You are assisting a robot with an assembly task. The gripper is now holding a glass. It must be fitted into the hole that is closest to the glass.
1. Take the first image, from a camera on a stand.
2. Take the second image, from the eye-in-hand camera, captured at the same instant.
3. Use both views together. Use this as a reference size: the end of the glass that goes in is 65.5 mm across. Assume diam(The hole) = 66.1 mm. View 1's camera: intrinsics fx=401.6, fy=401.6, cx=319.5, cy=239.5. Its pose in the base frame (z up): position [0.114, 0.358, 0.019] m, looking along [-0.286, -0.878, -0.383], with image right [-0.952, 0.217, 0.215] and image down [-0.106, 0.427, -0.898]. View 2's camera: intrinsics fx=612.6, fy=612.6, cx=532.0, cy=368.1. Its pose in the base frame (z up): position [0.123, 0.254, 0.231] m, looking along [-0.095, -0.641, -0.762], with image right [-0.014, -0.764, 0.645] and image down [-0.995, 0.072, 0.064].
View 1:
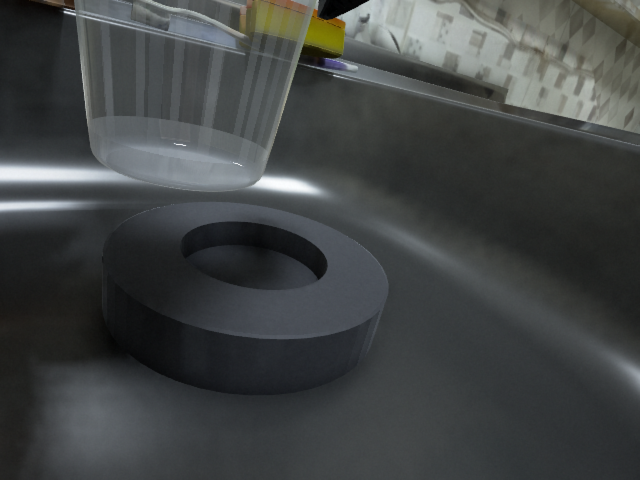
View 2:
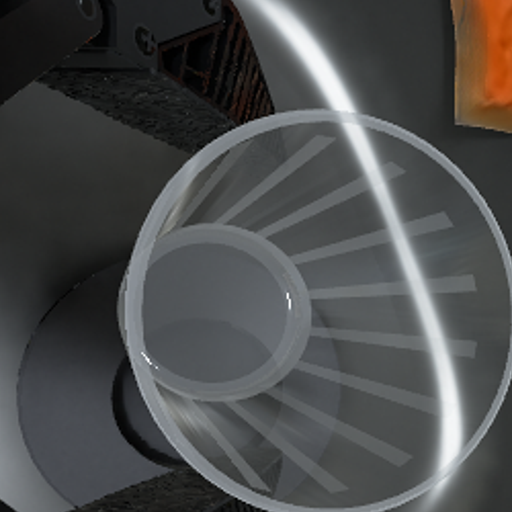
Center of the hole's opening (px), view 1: [256, 250]
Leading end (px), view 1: [182, 167]
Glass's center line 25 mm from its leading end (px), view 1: [189, 102]
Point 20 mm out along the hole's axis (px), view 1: [263, 210]
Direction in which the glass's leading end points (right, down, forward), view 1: [-0.23, 0.90, 0.37]
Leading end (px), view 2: [215, 313]
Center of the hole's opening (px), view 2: [204, 395]
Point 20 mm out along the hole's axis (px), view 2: [215, 399]
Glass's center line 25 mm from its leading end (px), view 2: [233, 314]
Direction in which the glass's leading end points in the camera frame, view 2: [-0.65, -0.08, 0.76]
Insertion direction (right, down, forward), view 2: [-0.64, -0.06, 0.76]
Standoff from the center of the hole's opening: 34 mm
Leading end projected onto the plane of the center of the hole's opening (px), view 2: [195, 313]
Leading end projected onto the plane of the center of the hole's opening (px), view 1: [175, 243]
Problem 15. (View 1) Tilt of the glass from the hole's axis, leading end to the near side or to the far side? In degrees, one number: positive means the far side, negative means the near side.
0
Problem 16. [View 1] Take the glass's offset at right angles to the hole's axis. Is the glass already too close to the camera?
Yes
